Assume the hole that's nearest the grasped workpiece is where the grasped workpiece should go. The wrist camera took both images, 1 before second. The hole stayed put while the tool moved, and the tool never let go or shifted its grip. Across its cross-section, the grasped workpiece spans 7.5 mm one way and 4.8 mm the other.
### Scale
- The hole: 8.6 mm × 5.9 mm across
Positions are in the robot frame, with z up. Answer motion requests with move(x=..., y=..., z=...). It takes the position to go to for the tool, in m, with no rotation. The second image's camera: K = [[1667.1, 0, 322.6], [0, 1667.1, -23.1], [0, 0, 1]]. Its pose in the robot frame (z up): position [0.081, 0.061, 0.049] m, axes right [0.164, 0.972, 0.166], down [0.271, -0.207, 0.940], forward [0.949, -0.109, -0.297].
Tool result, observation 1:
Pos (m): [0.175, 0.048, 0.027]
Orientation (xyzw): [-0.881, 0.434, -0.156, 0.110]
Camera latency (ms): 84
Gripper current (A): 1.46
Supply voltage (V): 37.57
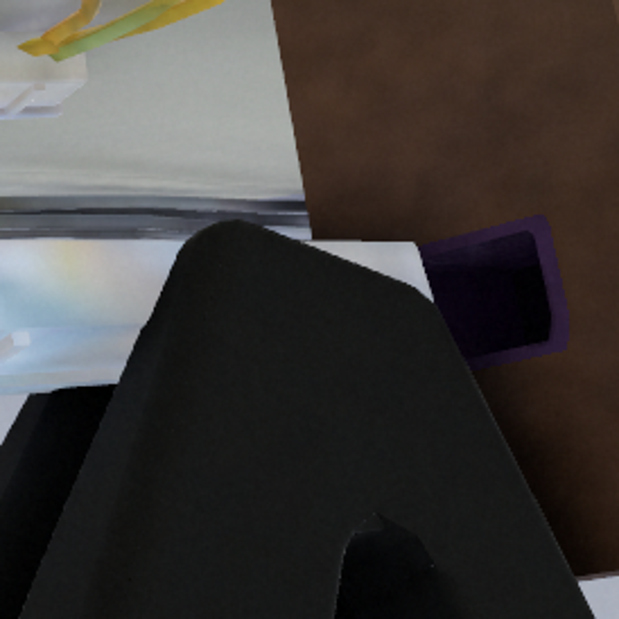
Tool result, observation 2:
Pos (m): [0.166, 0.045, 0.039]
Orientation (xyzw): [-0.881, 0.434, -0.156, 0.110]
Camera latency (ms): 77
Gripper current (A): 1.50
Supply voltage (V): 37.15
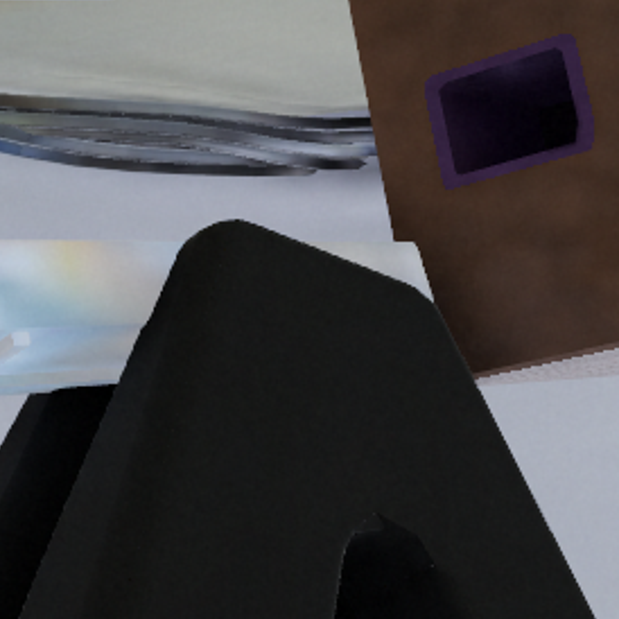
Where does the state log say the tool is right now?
[0.166, 0.045, 0.039]
